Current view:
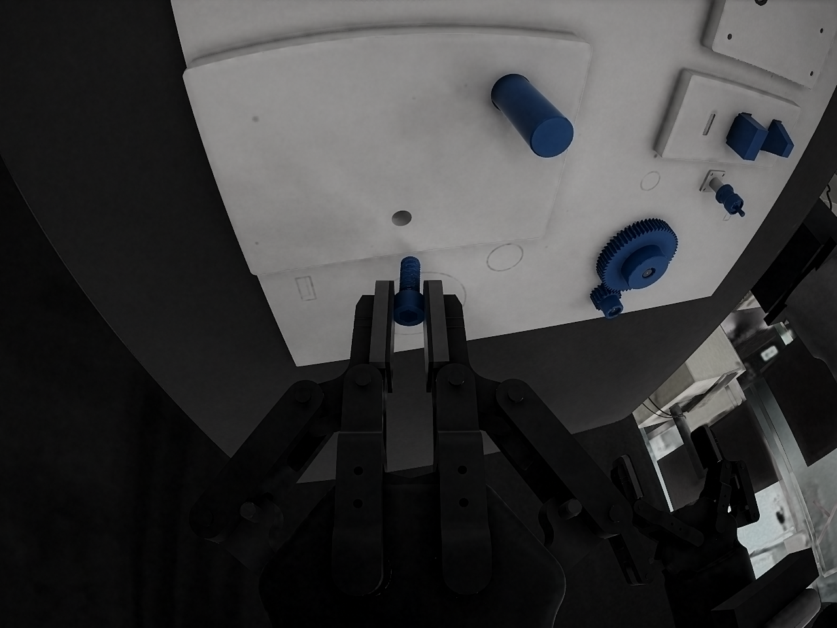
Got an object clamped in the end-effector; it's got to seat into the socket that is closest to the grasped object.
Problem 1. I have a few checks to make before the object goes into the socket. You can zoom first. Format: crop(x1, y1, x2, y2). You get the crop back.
crop(350, 170, 520, 340)
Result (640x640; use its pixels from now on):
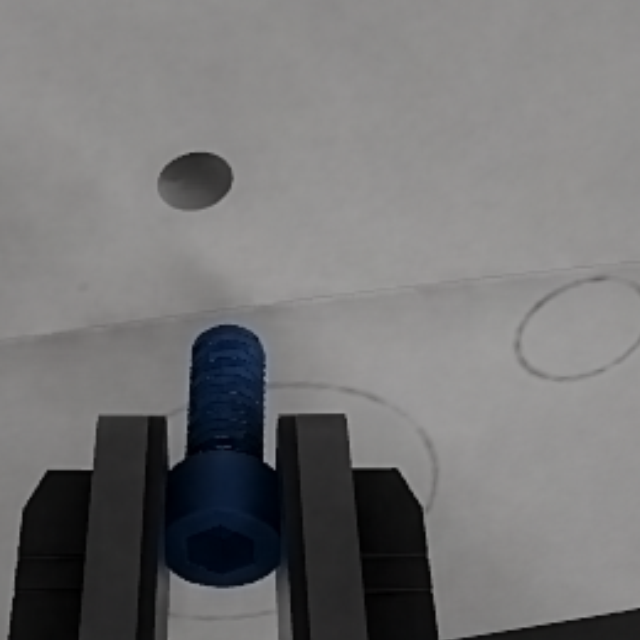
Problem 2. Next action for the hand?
Swing the object's rear end 11.4° right and 3.7° farther from the camera, pivoting on its leading end. Move the object 1 mm right and 4 mm closer to the camera. Then slide it straight in.
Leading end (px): [228, 351]
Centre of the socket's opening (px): [195, 182]
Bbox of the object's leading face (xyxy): [191, 324, 265, 377]
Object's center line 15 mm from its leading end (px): [224, 451]
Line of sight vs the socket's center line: 40.7°
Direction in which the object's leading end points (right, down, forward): [0.01, -0.78, 0.62]
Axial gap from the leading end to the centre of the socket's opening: 24 mm
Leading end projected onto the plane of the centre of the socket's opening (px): [192, 209]
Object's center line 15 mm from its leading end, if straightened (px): [254, 452]
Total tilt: 12.0°
